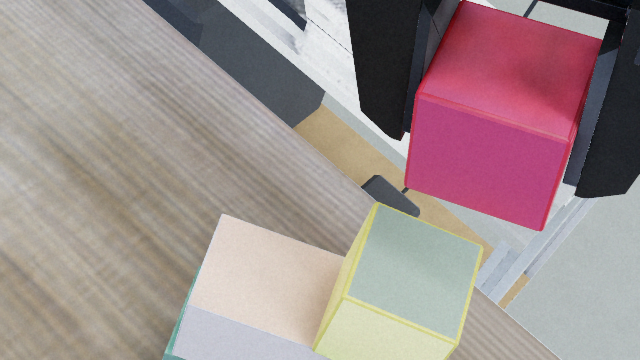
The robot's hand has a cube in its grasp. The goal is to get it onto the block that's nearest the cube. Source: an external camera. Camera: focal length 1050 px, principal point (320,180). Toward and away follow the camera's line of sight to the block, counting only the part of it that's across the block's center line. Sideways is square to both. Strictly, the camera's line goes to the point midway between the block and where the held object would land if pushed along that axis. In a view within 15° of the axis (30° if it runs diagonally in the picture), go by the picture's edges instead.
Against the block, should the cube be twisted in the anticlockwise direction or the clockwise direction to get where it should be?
anticlockwise
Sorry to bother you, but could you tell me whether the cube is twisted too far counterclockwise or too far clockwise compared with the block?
Clockwise
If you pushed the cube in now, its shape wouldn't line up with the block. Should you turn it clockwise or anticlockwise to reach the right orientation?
Turn it anticlockwise.
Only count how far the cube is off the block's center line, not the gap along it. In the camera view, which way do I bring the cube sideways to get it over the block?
To the left
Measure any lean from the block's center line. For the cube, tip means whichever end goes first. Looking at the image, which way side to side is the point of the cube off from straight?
Right
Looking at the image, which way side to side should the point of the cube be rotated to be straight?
Left
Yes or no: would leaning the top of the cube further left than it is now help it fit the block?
no
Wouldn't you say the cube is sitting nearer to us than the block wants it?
No
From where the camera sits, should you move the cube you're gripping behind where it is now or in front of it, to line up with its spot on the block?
In front
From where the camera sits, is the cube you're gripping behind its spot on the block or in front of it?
Behind
